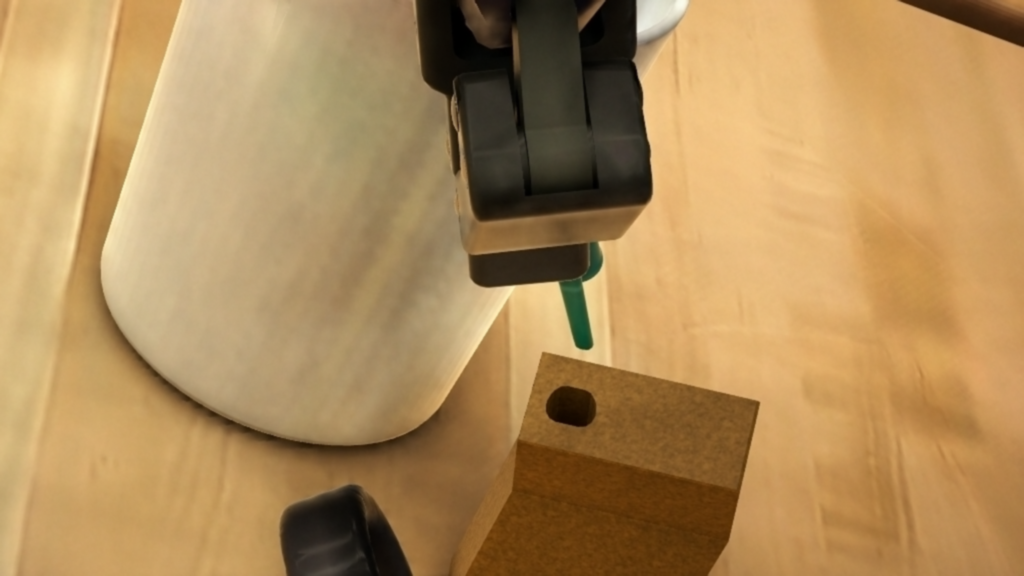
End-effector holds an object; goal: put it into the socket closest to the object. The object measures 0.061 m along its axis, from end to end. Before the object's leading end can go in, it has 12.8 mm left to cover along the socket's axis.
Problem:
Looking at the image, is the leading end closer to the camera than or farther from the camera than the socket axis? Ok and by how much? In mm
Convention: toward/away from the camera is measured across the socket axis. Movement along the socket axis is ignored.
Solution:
5.5 mm farther
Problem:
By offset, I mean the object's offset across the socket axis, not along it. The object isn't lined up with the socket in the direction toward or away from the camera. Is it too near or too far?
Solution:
Too far
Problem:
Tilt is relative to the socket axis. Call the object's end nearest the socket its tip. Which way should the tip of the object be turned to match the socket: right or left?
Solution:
Left
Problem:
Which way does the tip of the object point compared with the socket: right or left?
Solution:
Right
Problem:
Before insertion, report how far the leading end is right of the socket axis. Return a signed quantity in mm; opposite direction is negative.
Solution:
1.0
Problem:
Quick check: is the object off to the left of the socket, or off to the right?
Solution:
It's off to the right.
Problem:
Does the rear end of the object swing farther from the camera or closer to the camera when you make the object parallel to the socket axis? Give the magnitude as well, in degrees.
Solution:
3 degrees farther
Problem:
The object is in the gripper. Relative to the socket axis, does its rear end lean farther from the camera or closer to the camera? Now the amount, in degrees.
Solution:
3 degrees closer
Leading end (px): (585, 347)
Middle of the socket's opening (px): (571, 406)
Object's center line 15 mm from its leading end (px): (576, 305)
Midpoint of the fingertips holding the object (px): (526, 233)
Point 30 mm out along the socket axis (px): (583, 319)
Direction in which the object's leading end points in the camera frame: [0.13, 0.54, 0.83]
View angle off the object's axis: 32 degrees
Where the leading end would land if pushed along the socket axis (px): (580, 383)
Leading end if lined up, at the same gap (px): (576, 370)
